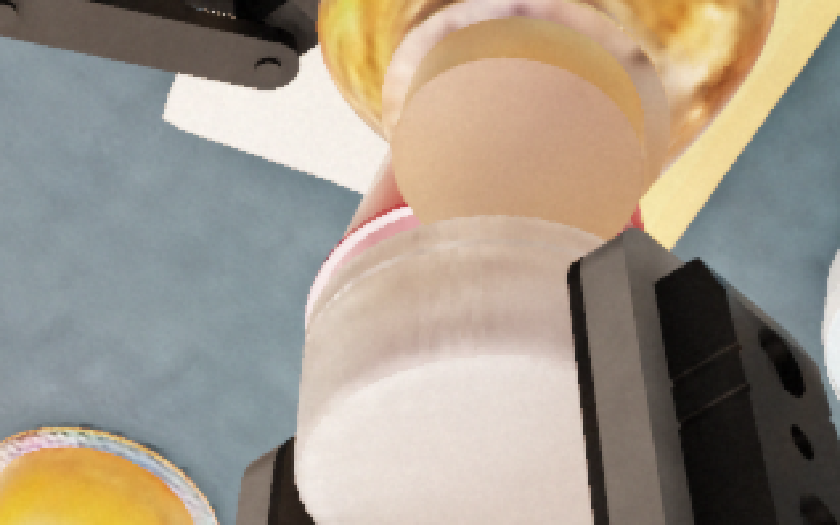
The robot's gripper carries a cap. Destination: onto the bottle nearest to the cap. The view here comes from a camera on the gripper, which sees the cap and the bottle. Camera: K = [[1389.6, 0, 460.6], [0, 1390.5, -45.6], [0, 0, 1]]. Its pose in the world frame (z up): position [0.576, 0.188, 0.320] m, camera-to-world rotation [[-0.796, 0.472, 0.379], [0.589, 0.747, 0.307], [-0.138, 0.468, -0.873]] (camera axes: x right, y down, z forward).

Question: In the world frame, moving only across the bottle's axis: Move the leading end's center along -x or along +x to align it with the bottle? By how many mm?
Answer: 0 mm
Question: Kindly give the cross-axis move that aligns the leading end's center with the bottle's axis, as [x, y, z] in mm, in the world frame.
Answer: [0.0, -0.1, 0.0]
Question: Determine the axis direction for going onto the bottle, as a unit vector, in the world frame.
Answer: [0.00, 0.00, -1.00]
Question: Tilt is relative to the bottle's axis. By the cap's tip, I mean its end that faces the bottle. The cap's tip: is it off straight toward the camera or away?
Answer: Toward, by 7°.
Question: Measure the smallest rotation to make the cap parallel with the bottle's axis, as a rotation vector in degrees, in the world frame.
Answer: [12, 3, 0]
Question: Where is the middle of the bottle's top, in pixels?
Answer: (517, 167)
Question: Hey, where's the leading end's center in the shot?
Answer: (488, 341)
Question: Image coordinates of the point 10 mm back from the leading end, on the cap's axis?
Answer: (492, 422)
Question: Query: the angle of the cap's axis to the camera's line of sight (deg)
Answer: 52°
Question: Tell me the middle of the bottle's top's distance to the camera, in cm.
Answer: 17.6 cm
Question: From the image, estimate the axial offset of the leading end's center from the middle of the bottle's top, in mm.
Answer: 30 mm
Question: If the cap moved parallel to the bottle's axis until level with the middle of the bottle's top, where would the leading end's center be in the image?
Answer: (517, 168)
